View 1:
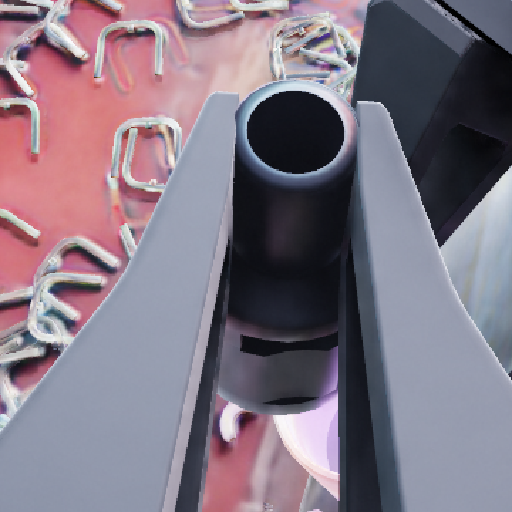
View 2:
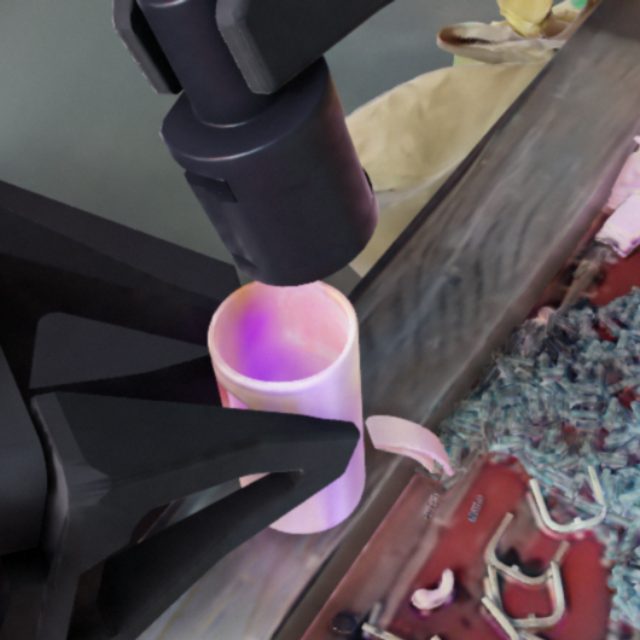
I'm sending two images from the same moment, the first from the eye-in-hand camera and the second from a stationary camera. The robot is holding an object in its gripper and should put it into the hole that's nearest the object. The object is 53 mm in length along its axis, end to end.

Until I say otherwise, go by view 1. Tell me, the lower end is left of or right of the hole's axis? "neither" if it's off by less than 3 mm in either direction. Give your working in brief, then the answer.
Lower end at [279, 326], hole at [361, 391]
Gap along the axis ≈ 32.6 mm
Pushed straight in, it lands at [312, 375]
Its miss has a component of 49.5 px left
Scale that way ≈ 5.92 px/mm
Offset = 49.5 / 5.92 = 8.4 mm
So: left

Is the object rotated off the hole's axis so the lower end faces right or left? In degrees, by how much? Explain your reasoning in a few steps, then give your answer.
Lower end at [279, 326]
50 mm back along its center line: [294, 144]
If it were straight, that would be at [199, 209]
The difference has a component of 91.0 px right
At about 9.16 px/mm, that's 91.0 / 9.16 = 9.9 mm
Its top leans asin(9.9 / 50) = 11° that way, so its lower end points left
So: left, 11 degrees

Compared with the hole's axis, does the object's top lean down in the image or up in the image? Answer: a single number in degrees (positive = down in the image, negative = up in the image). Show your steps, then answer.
Lower end at [279, 326]
50 mm back along its center line: [294, 144]
If it were straight, that would be at [199, 209]
The difference has a component of 65.5 px up in the image
At about 8.67 px/mm, that's 65.5 / 8.67 = 7.6 mm
Its top leans asin(7.6 / 50) = 9° that way, so its lower end points down in the image
So: -9

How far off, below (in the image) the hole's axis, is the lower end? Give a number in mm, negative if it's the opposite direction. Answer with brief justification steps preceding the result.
Lower end at [279, 326], hole at [361, 391]
Gap along the axis ≈ 32.6 mm
Pushed straight in, it lands at [312, 375]
Its miss has a component of 17.8 px up in the image
Scale that way ≈ 5.89 px/mm
Offset = 17.8 / 5.89 = 3.0 mm
So: -3.0

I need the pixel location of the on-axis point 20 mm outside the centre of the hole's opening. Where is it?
[347, 365]

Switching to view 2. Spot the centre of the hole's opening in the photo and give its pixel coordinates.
[282, 328]

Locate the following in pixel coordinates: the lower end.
[304, 227]

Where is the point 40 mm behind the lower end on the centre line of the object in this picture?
[218, 45]

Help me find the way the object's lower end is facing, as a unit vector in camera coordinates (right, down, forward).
[0.26, 0.55, 0.79]

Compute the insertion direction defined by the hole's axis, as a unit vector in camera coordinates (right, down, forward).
[0.03, 0.64, 0.77]

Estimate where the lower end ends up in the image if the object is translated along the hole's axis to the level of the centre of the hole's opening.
[317, 346]
